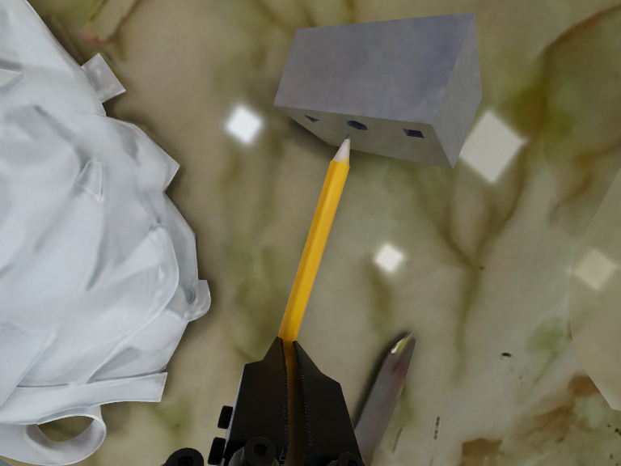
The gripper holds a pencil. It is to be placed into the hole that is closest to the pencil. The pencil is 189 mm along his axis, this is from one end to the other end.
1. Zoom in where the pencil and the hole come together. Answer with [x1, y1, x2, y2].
[280, 70, 410, 200]
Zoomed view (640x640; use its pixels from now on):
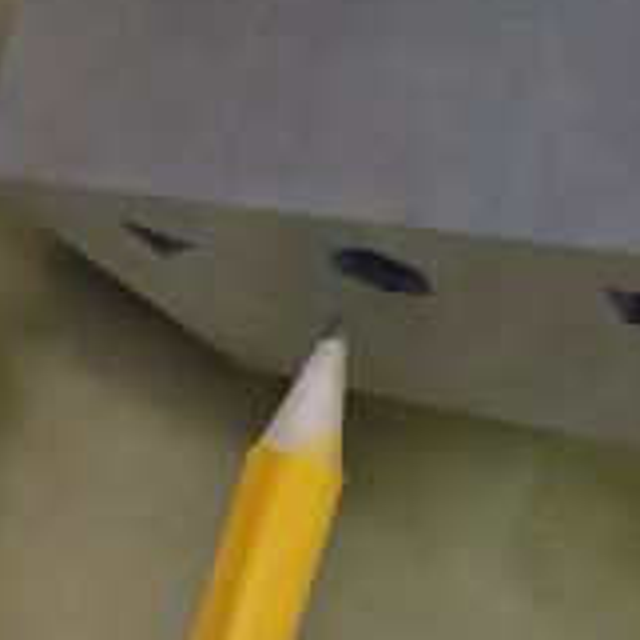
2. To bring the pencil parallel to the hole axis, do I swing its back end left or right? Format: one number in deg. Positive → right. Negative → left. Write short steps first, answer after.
Leading end at [341, 317]
20 mm back along its center line: [264, 569]
If it were straight, that would be at [255, 566]
The difference has a component of 10.2 px right
At about 12.6 px/mm, that's 10.2 / 12.6 = 0.8 mm
Its back end leans asin(0.8 / 20) = 2° that way, so its leading end points left
So: -2
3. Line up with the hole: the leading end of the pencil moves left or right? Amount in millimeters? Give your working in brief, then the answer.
Leading end at [341, 317], hole at [379, 272]
Gap along the axis ≈ 4.3 mm
Pushed straight in, it lands at [360, 262]
Its miss has a component of 20.9 px left
Scale that way ≈ 12.92 px/mm
Offset = 20.9 / 12.92 = 1.6 mm
So: Right, 1.6 mm
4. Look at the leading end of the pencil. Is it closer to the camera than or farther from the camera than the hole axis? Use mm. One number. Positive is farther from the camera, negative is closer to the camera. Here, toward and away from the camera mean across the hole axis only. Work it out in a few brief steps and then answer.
Leading end at [341, 317], hole at [379, 272]
Gap along the axis ≈ 4.3 mm
Pushed straight in, it lands at [360, 262]
Its miss has a component of 2.9 px closer to the camera
Scale that way ≈ 3.92 px/mm
Offset = 2.9 / 3.92 = 0.7 mm
So: -0.7
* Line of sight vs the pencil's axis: 77°
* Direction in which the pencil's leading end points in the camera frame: [0.29, -0.95, -0.14]
